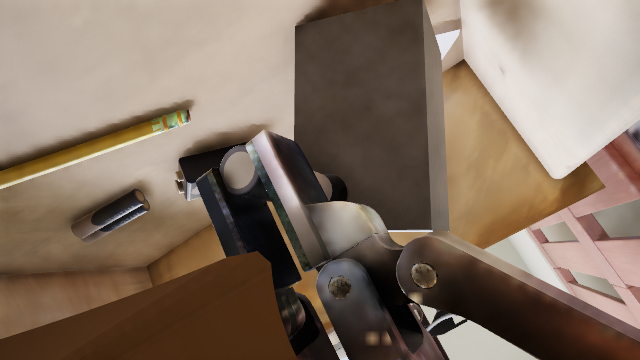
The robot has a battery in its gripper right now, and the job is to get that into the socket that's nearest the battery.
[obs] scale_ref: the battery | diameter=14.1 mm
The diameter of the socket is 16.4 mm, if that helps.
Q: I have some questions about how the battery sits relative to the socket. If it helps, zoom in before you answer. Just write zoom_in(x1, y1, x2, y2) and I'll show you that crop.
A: zoom_in(260, 100, 410, 250)
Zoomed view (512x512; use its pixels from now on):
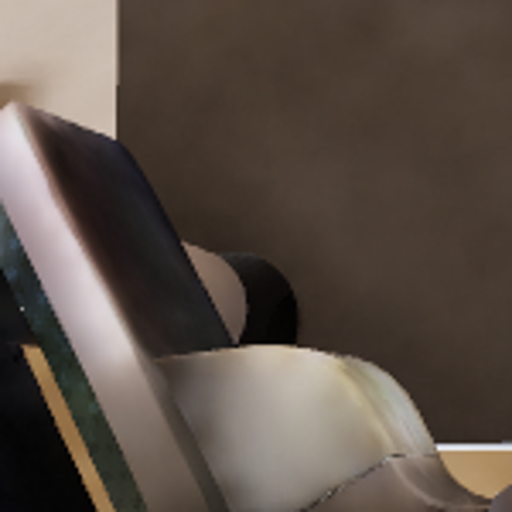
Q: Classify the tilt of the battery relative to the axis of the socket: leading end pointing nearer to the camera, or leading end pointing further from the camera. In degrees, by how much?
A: Nearer, 0.5°
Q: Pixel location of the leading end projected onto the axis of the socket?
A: [222, 320]
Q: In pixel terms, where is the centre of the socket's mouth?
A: [231, 323]
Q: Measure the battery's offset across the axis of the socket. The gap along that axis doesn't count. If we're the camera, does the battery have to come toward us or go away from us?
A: toward us
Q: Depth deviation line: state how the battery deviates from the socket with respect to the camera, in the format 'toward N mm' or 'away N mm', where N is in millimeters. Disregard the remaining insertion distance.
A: away 3.6 mm
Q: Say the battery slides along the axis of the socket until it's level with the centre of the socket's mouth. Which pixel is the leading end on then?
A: [204, 315]
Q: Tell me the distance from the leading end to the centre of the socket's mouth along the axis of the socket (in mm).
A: 2.5 mm
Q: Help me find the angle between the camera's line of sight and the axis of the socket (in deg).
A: 24.0°
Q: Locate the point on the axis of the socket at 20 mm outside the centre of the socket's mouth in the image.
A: [153, 304]
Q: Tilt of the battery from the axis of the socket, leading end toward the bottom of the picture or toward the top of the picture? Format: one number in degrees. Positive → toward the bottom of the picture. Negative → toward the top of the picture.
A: +1.0
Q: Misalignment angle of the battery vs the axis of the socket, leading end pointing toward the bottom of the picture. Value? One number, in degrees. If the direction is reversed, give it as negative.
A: +1.0
